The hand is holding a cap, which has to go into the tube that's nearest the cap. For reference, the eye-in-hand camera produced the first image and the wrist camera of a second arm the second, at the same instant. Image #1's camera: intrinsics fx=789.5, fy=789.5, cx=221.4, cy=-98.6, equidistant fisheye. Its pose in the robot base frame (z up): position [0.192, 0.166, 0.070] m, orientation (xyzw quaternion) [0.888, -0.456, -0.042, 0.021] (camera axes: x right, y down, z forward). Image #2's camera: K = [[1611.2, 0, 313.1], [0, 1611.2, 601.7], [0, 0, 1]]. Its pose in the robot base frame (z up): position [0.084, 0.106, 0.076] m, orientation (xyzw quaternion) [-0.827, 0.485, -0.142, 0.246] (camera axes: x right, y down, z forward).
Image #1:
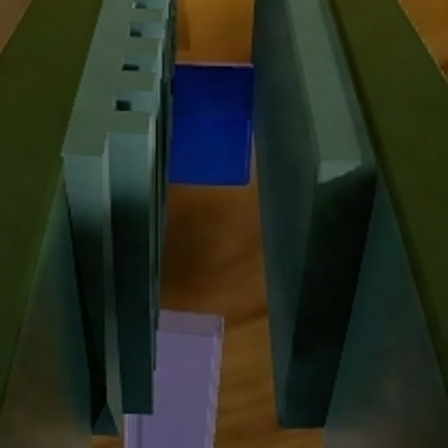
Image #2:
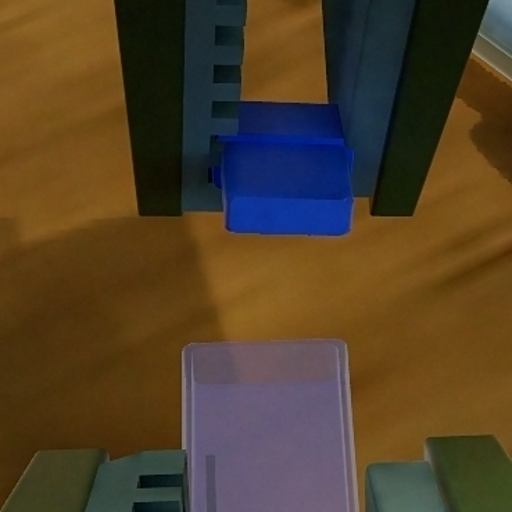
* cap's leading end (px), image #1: [205, 181]
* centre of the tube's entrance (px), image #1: [175, 322]
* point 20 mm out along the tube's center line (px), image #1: [183, 161]
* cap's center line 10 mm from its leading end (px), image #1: [209, 89]
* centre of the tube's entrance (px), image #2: [265, 364]
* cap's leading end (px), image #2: [289, 216]
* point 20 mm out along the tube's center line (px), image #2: [257, 154]
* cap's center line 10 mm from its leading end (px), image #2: [281, 145]
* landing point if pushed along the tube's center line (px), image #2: [298, 392]
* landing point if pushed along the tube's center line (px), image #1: [196, 309]
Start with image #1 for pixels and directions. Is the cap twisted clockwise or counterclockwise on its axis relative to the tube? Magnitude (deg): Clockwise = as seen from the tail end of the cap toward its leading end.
counterclockwise, 6 deg
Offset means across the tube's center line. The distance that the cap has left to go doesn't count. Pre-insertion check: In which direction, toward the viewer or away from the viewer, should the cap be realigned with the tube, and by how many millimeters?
Toward the viewer, 2.7 mm
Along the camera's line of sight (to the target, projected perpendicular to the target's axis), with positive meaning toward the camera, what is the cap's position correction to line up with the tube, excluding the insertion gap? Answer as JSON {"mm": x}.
{"mm": 2.7}
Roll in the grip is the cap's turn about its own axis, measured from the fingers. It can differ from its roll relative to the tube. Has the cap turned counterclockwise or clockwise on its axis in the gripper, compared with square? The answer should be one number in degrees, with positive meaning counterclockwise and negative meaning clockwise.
+1
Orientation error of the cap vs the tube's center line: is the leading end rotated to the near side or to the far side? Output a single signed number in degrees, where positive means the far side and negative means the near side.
-11
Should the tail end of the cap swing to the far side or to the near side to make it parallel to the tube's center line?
near side
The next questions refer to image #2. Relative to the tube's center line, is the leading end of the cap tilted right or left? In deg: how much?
right, 2 deg
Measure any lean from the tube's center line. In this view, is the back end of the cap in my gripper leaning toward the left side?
Yes
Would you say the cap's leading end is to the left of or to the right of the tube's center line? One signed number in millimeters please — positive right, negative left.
+2.1
